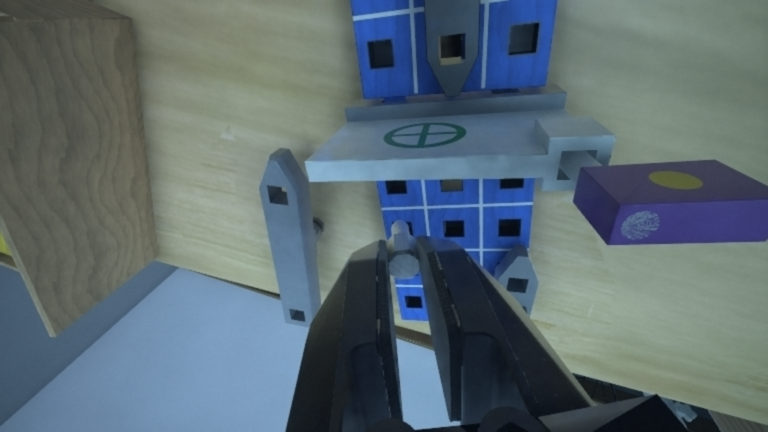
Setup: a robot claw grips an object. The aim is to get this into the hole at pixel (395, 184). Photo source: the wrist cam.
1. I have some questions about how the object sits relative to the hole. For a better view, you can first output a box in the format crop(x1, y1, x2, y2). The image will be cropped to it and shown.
crop(330, 160, 460, 290)
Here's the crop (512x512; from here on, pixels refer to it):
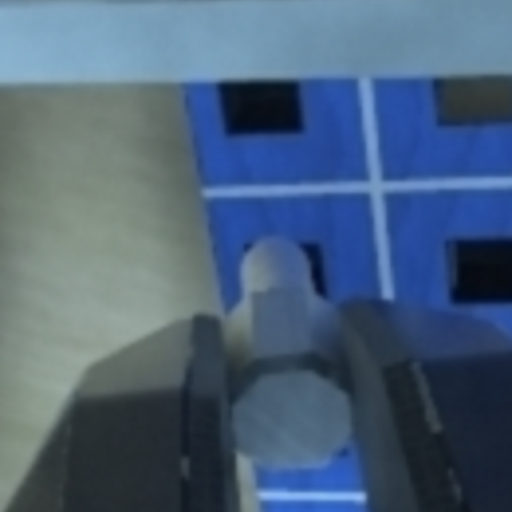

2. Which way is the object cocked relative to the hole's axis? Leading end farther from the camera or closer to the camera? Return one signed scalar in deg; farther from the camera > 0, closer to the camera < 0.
+8

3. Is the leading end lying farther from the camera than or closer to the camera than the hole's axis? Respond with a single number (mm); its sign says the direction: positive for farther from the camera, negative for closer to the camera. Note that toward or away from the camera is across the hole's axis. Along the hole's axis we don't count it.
+7.9

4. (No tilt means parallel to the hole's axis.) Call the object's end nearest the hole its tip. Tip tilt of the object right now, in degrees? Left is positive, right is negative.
+10°

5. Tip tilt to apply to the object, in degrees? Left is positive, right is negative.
-10°
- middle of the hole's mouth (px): (259, 97)
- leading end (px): (273, 253)
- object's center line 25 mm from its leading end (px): (290, 405)
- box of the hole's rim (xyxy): [216, 60, 302, 133]
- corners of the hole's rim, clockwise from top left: (216, 65), (292, 60), (302, 129), (228, 133)
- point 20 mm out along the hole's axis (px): (221, 195)
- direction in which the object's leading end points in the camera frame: [-0.01, -0.46, 0.89]
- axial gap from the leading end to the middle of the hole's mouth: 14.6 mm
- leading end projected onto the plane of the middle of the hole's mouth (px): (295, 179)
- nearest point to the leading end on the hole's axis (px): (233, 165)
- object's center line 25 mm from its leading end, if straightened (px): (223, 421)
